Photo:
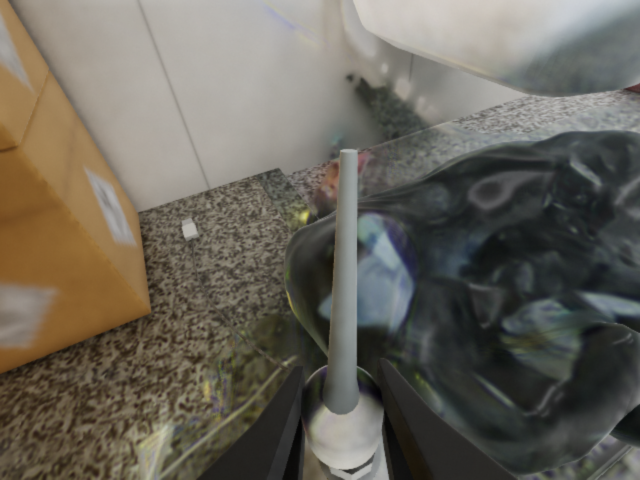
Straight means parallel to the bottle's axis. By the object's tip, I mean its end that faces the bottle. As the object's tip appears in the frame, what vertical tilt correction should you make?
Tip tilted up
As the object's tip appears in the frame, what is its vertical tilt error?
Tip tilted down
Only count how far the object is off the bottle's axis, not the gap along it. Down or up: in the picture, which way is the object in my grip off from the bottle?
up
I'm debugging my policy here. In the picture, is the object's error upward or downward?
Upward
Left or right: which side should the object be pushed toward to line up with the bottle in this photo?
right
